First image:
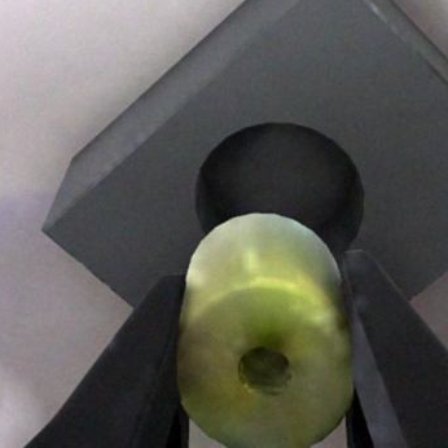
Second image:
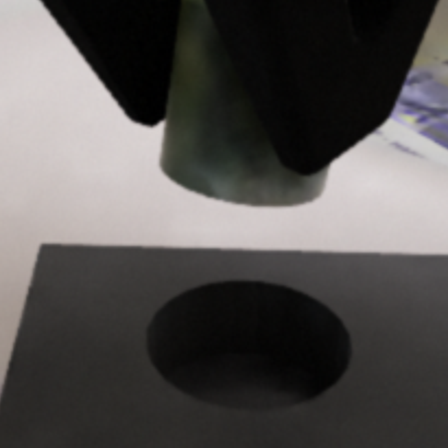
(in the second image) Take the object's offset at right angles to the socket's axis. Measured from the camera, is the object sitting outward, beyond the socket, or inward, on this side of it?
Outward

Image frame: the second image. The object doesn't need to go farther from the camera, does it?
No, it doesn't.

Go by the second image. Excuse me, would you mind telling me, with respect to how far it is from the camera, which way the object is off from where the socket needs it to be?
Too far from the camera

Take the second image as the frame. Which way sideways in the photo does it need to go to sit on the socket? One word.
right

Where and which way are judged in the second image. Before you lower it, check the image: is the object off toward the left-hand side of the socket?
Yes

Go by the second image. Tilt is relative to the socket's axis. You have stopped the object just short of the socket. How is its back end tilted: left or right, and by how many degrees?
Right, 8°

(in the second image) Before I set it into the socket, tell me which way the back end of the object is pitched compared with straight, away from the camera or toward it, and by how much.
Away from the camera by 9°
